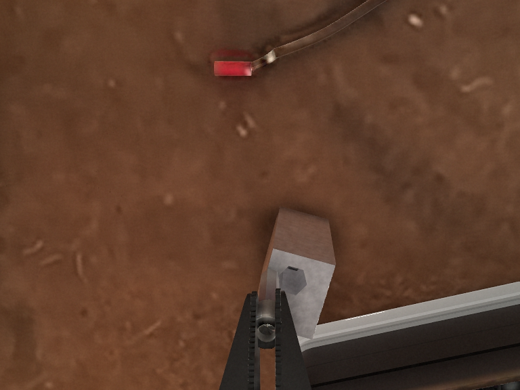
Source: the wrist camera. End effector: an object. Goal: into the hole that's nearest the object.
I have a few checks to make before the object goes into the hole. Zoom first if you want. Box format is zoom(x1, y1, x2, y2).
zoom(210, 230, 340, 360)
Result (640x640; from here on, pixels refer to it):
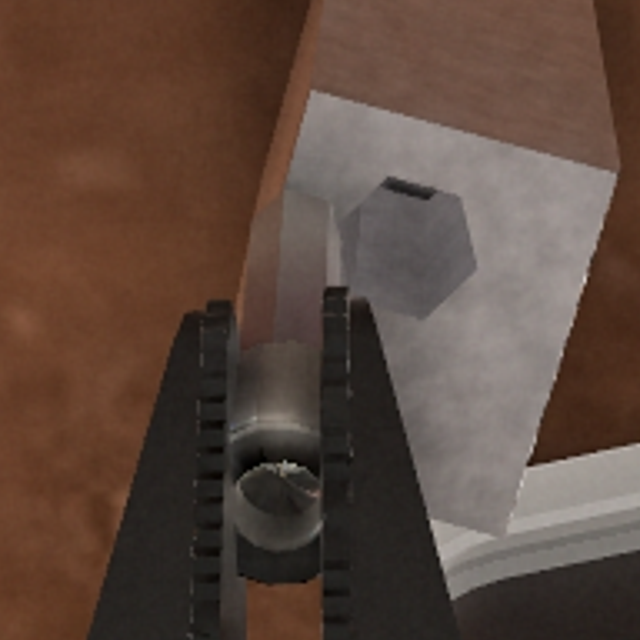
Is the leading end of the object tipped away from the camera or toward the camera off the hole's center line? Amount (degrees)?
toward, 1°
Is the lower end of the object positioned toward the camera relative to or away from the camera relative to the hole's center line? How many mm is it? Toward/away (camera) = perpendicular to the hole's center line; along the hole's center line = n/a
toward, 1.0 mm
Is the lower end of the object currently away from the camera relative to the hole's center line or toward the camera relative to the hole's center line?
toward
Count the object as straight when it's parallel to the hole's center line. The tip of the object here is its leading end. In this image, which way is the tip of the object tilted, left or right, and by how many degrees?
Left, 2 degrees
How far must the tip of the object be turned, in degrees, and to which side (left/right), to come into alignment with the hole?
2 degrees, right
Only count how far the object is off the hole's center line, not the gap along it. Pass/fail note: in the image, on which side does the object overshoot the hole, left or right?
Left
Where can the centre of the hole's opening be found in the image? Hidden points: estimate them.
(406, 248)
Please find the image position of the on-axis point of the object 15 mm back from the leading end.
(288, 361)
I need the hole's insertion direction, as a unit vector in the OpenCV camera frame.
[0.08, -0.22, 0.97]
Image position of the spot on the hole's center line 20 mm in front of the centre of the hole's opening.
(397, 423)
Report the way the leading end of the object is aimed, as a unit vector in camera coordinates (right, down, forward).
[0.04, -0.24, 0.97]
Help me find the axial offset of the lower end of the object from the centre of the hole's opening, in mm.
1.7 mm
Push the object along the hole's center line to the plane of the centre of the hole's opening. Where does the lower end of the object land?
(298, 218)
